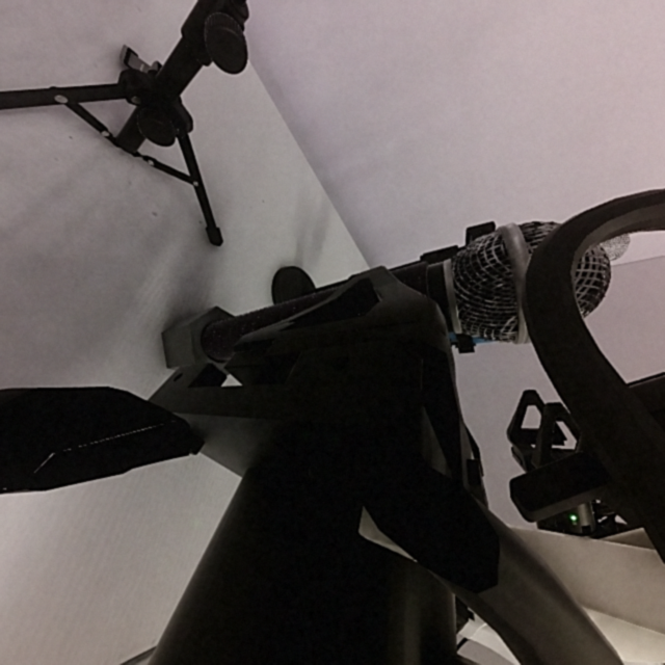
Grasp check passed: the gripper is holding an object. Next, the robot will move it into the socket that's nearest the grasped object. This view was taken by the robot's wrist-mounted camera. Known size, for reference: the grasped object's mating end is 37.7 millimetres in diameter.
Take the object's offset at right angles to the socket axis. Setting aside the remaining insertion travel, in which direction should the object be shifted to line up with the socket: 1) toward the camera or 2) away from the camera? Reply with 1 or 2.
2
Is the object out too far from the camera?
No
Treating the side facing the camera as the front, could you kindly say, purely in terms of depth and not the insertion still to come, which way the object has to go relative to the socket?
Toward the back
